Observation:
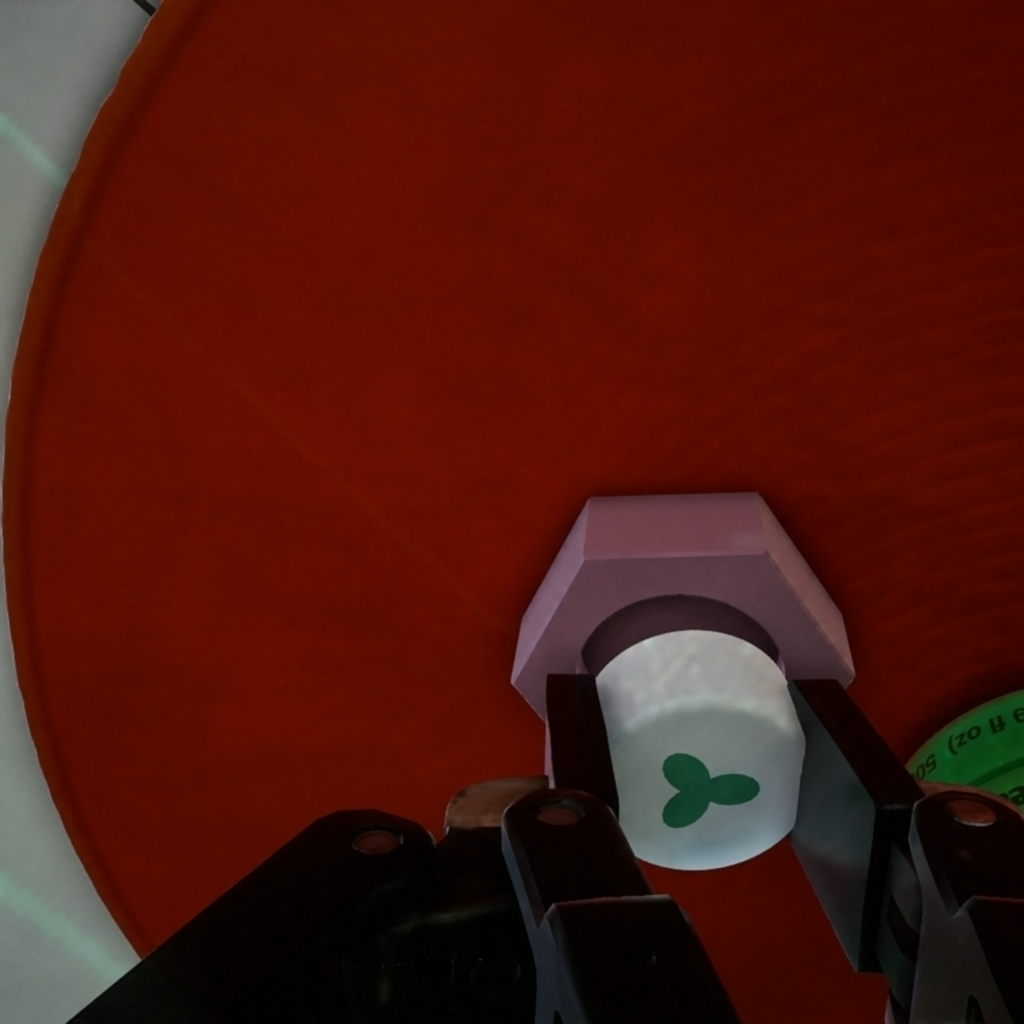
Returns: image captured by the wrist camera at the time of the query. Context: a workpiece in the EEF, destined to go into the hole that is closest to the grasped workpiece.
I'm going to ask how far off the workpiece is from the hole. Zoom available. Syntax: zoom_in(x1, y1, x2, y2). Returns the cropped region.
zoom_in(470, 530, 880, 940)
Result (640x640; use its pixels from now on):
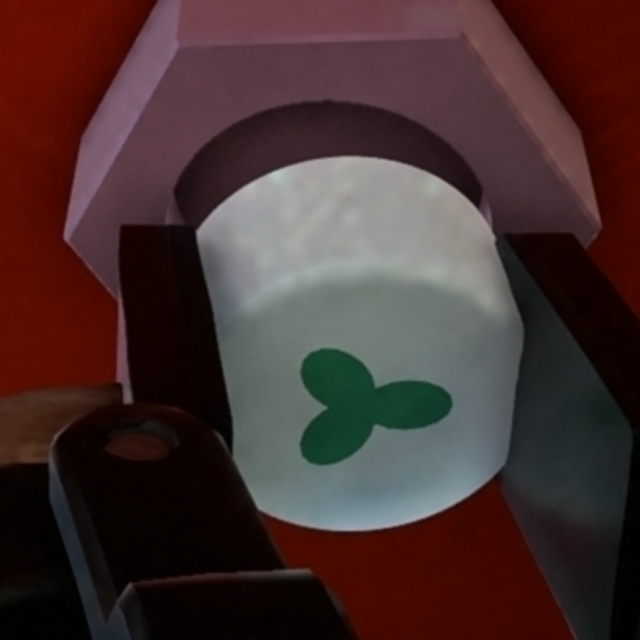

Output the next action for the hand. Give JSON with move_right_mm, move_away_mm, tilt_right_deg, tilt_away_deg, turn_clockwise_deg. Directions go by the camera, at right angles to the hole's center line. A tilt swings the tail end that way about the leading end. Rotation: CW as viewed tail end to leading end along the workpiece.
{"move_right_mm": -0.9, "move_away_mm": 3.1, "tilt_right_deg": -7, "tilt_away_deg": 1, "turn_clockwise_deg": 0}

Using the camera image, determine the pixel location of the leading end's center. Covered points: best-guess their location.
(337, 288)

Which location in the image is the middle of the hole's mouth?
(327, 236)

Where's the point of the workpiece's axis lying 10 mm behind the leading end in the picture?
(353, 358)

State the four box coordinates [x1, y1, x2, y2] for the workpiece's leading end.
[173, 150, 501, 415]

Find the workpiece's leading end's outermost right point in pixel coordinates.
(501, 276)

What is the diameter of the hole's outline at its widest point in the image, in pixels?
327

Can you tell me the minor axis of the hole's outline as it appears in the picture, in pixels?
260

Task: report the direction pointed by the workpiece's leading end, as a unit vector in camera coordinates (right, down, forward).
[-0.01, -0.47, 0.88]

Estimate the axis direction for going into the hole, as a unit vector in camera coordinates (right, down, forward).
[0.11, -0.49, 0.87]

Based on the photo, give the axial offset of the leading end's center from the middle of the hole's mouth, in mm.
12.0

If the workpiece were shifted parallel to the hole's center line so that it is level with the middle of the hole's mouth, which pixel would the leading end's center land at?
(335, 211)

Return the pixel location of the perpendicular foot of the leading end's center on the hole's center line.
(328, 314)
